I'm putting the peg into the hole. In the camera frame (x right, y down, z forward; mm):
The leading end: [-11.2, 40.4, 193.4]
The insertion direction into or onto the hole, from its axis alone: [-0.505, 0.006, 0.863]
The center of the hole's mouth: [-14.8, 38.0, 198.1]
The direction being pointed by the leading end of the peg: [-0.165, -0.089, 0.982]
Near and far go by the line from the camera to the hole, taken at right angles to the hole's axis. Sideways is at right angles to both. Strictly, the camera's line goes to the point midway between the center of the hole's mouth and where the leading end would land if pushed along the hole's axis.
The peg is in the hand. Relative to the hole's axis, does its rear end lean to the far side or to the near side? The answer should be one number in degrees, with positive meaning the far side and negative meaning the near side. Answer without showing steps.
-17

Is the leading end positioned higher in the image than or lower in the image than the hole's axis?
Lower

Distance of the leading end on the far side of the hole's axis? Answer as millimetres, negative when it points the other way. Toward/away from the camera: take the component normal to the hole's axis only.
2

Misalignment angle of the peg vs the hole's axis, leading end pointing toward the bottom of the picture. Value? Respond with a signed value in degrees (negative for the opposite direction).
-13
